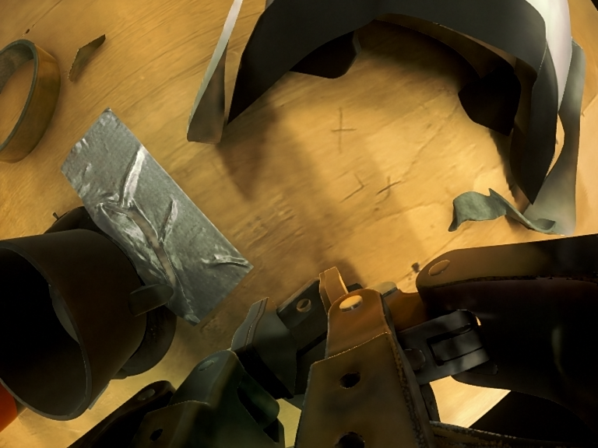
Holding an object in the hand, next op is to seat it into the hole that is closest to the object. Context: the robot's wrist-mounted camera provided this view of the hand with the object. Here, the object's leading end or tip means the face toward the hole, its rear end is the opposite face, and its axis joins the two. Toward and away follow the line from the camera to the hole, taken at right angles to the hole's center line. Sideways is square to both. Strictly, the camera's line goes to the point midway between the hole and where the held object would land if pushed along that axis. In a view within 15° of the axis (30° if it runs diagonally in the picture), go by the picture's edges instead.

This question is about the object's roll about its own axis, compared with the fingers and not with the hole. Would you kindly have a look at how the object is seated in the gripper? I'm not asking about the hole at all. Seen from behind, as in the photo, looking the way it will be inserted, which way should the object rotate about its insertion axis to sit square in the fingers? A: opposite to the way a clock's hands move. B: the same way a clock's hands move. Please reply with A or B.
B

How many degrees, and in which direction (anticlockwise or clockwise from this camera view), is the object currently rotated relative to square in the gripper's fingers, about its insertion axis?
13°, anticlockwise
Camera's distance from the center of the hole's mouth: 11.4 cm
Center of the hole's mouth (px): [322, 337]
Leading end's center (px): [310, 311]
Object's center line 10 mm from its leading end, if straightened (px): [294, 295]
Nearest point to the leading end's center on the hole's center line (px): [307, 323]
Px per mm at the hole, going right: 2.6

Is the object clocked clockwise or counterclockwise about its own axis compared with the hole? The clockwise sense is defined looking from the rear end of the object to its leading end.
Counterclockwise

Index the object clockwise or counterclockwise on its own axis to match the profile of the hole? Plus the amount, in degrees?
5° clockwise

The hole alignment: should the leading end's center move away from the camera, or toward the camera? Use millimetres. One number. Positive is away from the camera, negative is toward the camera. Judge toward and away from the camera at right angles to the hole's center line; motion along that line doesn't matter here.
-4

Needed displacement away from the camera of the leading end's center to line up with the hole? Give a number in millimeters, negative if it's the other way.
-4
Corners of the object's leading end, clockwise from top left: [287, 327], [331, 291], [334, 294], [289, 331]
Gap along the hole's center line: 10 mm

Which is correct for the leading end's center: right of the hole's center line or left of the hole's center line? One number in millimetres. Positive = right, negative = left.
4

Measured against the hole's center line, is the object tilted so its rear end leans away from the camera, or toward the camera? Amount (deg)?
1° away

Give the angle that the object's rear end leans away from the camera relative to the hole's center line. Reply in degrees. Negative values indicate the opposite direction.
1
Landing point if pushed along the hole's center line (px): [324, 326]
